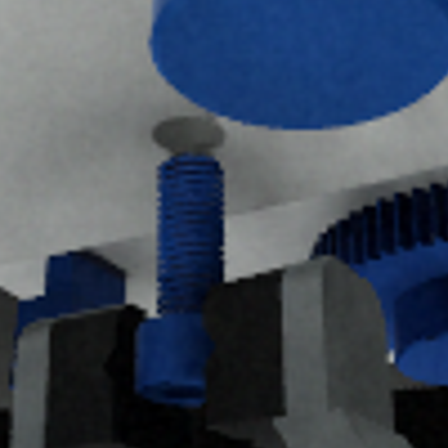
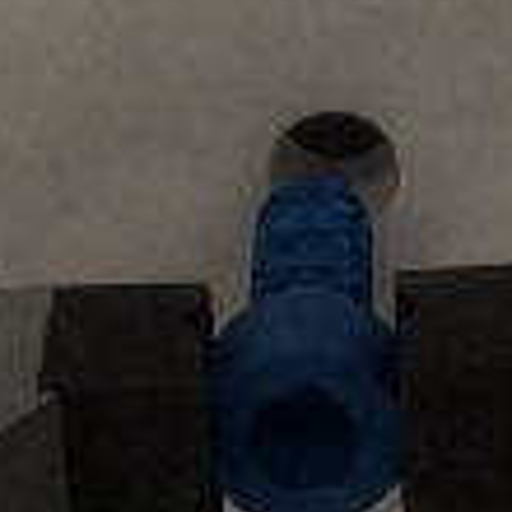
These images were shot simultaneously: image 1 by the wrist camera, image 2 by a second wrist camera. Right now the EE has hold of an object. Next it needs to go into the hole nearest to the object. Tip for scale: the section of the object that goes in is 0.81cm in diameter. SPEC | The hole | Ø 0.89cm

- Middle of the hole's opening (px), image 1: (188, 136)
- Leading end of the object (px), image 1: (191, 168)
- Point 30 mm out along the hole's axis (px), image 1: (180, 373)
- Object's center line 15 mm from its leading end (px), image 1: (191, 284)
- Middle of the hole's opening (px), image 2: (333, 173)
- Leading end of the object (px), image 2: (314, 229)
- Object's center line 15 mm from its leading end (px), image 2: (310, 334)
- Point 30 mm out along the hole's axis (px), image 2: (324, 360)
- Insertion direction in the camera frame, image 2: [-0.01, -0.34, 0.94]
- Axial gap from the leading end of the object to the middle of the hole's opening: 3 mm
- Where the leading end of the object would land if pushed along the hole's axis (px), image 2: (315, 214)
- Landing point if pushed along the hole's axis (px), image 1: (191, 150)
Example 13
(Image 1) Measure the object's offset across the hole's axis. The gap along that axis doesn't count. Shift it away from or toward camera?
Toward
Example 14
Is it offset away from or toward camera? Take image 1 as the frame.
Away
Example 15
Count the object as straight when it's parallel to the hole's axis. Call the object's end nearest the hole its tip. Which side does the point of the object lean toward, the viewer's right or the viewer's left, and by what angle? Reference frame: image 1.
The viewer's left, 2°
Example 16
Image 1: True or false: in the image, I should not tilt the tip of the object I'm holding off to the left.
True
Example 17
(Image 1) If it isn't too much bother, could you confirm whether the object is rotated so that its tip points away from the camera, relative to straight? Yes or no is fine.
No
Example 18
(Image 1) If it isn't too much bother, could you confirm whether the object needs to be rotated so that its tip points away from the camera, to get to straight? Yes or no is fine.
Yes
